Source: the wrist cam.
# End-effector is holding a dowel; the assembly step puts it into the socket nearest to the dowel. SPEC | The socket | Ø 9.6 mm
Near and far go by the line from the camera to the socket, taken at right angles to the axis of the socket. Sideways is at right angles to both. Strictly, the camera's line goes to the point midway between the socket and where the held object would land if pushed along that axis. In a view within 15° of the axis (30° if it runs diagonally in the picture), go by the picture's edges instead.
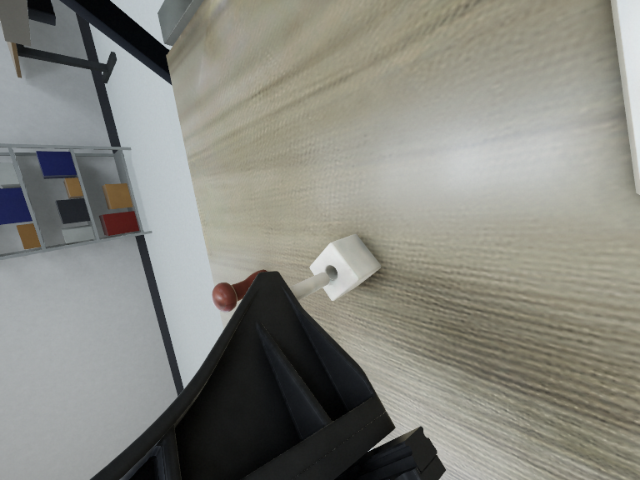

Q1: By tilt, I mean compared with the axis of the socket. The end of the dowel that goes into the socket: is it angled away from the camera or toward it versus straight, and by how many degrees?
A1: Away from the camera, 6°
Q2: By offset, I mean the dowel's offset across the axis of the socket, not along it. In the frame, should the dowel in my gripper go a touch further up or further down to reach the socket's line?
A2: up
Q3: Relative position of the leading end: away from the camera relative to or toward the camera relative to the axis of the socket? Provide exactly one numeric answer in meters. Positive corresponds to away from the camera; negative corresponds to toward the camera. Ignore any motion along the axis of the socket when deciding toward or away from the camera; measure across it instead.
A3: +0.005
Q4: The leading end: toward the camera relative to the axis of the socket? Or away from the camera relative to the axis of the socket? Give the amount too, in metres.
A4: away, 0.005 m
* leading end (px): (324, 278)
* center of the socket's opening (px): (331, 273)
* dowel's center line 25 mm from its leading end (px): (298, 291)
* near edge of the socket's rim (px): (336, 270)
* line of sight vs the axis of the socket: 46°
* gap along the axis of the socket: 0.003 m
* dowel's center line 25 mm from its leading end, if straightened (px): (295, 292)
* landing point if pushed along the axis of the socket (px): (327, 277)
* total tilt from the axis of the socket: 6°
